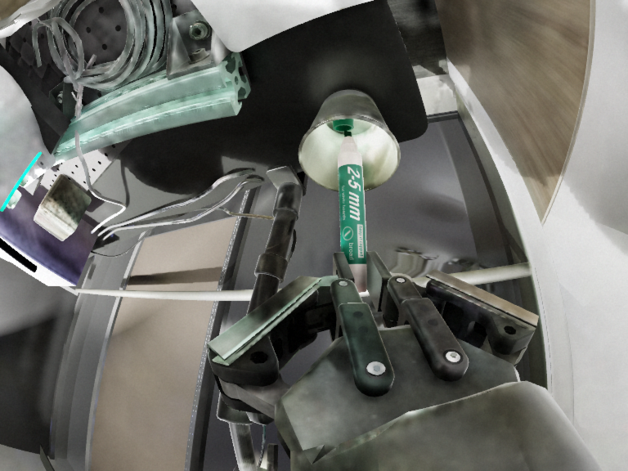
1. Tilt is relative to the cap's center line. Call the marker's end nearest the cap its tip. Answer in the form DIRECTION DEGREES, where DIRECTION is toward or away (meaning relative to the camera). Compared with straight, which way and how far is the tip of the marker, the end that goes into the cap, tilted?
away 10
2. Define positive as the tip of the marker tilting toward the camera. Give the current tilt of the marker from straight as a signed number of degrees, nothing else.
-10
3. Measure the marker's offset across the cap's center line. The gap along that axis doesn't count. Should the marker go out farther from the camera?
Yes
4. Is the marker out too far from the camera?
No
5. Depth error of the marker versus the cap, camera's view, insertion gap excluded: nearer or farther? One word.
nearer
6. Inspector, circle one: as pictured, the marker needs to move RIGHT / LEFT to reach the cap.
Left
